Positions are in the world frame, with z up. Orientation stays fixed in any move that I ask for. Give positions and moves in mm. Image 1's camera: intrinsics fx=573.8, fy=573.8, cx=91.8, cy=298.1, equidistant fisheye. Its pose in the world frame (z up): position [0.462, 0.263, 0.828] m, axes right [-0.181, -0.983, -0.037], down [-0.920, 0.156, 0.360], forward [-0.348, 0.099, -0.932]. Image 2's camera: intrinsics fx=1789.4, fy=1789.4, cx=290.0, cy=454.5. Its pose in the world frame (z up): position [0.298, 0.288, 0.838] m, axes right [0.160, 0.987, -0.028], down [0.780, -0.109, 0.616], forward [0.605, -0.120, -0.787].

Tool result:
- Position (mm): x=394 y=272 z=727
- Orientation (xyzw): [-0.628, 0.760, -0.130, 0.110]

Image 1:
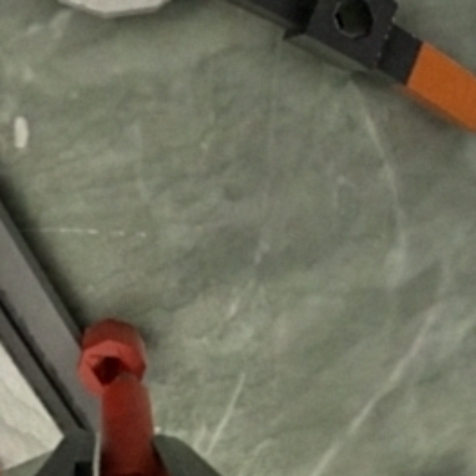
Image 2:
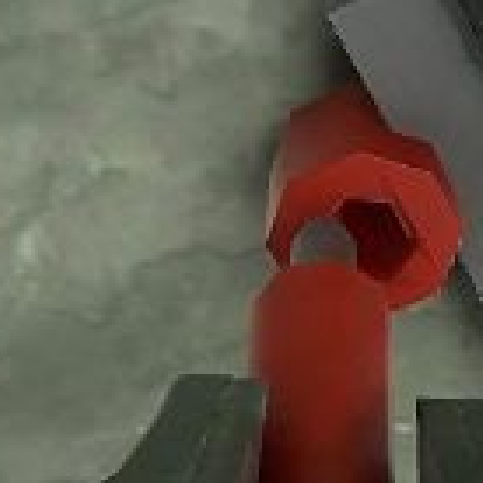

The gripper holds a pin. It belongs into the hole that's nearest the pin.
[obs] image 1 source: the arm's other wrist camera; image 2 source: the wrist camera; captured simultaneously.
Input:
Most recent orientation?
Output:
[-0.628, 0.760, -0.130, 0.110]
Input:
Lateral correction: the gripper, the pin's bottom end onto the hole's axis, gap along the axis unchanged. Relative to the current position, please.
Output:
x=2 y=4 z=0
